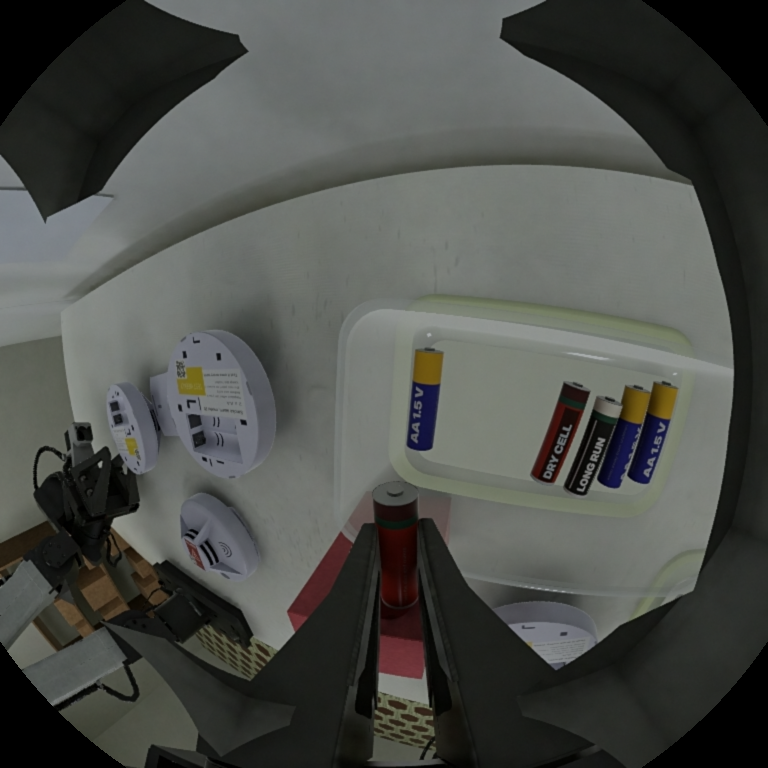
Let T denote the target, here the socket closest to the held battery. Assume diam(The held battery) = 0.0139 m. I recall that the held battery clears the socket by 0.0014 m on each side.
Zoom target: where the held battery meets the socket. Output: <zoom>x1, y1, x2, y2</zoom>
<zoom>310, 480, 500, 670</zoom>
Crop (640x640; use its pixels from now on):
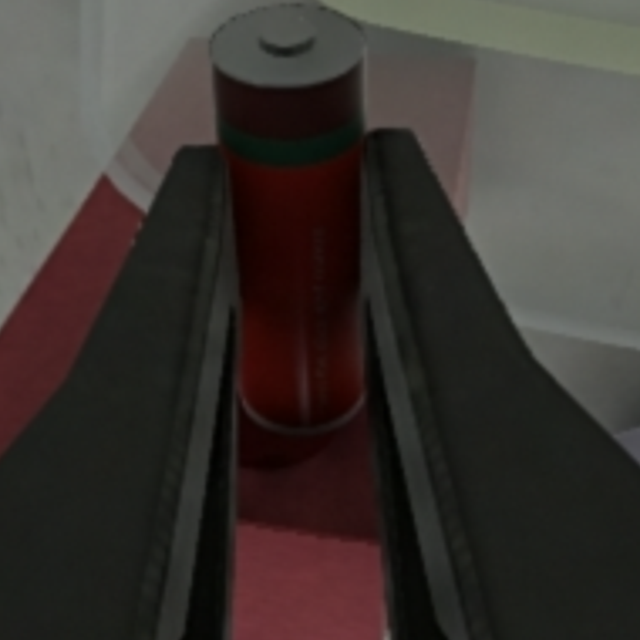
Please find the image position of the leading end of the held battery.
[303, 390]
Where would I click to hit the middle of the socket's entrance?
[265, 413]
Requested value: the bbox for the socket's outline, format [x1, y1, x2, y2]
[190, 361, 341, 470]
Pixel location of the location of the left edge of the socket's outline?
[189, 415]
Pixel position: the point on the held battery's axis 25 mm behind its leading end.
[296, 238]
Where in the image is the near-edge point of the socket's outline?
[267, 470]
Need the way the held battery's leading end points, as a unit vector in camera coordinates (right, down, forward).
[0.05, 0.97, 0.22]
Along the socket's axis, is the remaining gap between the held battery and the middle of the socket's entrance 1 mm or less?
yes
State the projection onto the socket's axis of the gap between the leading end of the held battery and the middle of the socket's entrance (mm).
1
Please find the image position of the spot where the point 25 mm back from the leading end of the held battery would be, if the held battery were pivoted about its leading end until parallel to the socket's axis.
[297, 234]
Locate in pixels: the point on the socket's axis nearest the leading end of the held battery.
[265, 409]
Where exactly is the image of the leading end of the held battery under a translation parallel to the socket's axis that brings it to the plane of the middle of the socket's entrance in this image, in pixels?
[303, 394]
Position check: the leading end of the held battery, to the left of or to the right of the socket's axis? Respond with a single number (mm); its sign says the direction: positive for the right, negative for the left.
4
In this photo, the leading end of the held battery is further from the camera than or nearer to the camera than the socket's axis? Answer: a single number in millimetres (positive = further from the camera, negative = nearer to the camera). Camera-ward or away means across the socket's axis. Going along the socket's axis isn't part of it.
3
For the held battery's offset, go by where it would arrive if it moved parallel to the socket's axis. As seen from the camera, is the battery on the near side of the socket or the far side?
far
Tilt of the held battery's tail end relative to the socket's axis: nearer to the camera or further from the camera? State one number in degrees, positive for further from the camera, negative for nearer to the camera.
-1
